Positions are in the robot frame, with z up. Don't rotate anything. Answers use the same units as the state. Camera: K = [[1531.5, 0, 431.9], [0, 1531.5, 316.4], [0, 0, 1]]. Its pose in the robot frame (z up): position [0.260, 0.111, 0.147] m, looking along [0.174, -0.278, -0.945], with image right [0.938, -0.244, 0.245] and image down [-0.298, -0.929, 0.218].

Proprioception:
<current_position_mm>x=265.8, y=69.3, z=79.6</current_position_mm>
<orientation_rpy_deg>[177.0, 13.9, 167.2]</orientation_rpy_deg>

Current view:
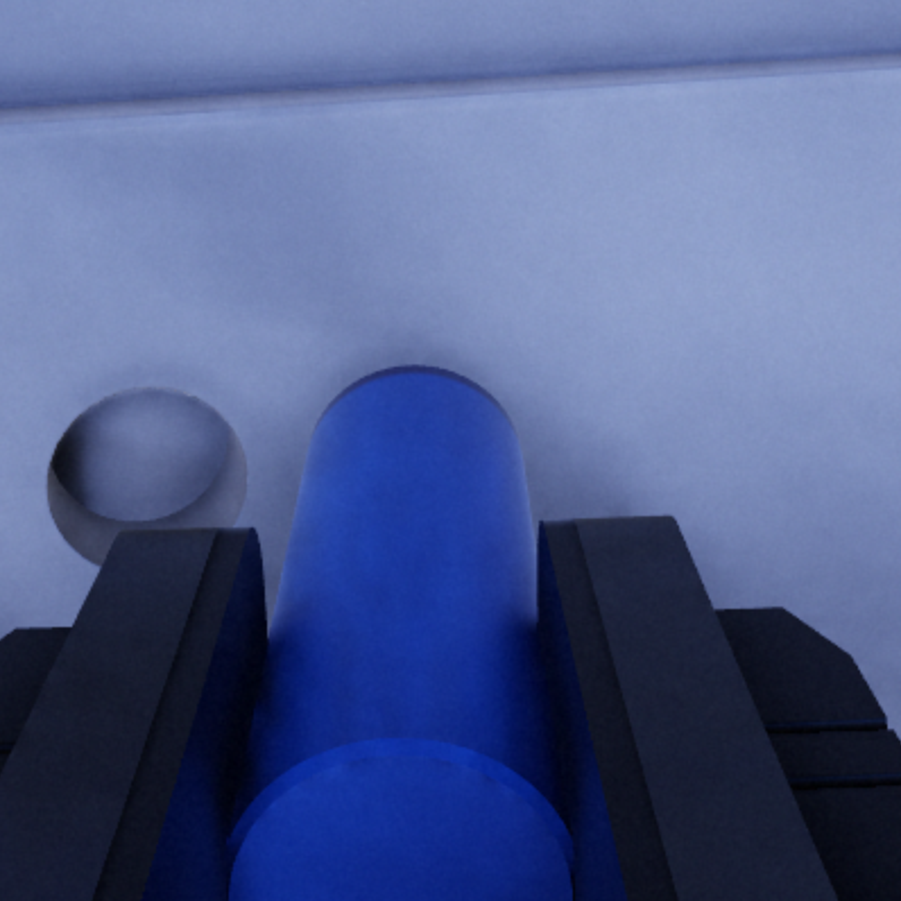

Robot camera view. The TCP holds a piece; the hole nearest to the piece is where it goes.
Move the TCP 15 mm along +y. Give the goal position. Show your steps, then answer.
Now at x=265.8, y=69.3, z=79.6
Move by x=0.0, y=15.0, z=0.0
x: 265.8 + 0.0 = 265.8
y: 69.3 + 15.0 = 84.3
z: 79.6 + 0.0 = 79.6
So: x=265.8, y=84.3, z=79.6
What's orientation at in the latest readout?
[177.0, 13.9, 167.2]
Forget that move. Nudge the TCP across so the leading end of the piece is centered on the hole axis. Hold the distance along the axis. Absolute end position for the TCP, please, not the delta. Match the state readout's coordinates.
x=246.3, y=67.0, z=79.6
